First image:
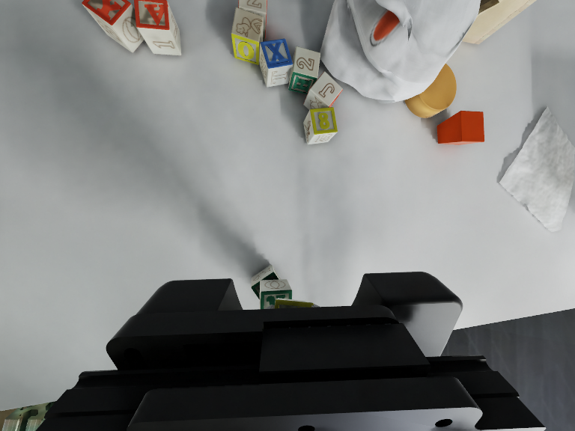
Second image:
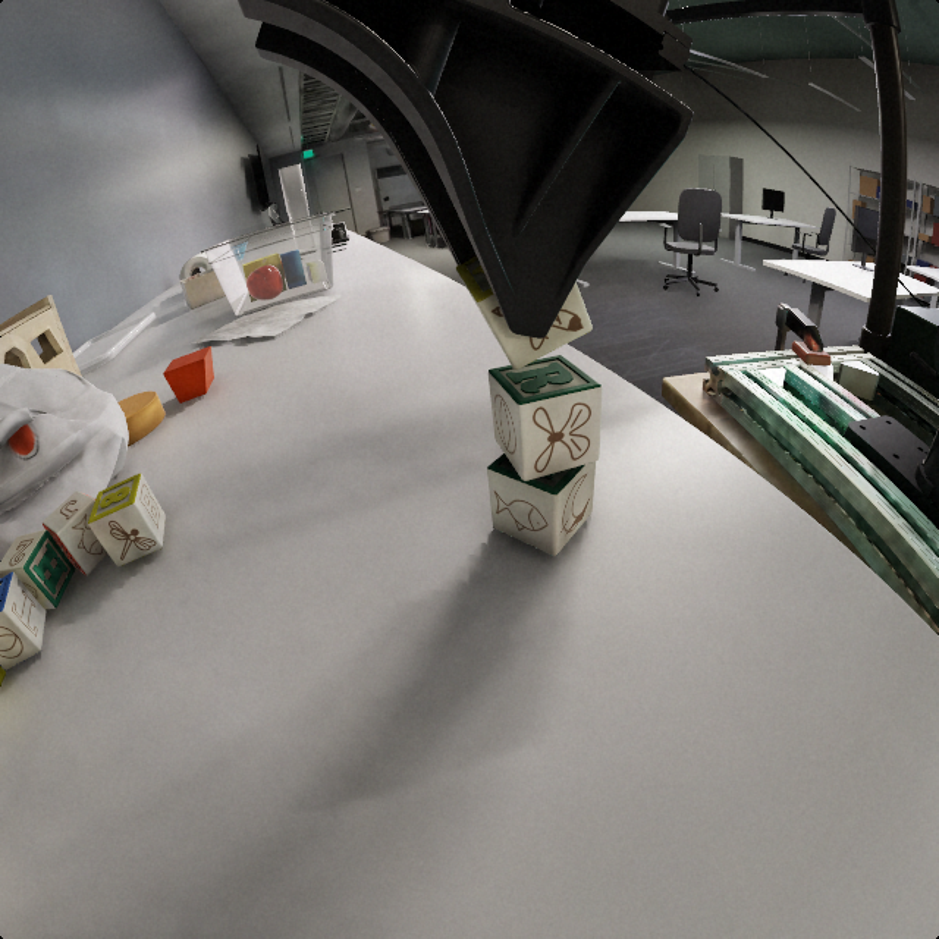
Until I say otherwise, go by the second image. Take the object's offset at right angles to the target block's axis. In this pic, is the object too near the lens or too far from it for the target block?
Too far

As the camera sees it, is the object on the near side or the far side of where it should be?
the far side

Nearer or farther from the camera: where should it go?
nearer

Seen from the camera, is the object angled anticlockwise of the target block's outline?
No

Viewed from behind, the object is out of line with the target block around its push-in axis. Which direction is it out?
Clockwise

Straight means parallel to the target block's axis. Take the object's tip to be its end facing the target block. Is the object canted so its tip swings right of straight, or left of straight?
Right

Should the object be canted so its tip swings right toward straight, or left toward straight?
Left

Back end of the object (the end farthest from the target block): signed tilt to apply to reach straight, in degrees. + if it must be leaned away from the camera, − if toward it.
19°

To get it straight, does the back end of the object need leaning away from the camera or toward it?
Away from the camera

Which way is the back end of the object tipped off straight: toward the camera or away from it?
The back end is tipped toward the camera.
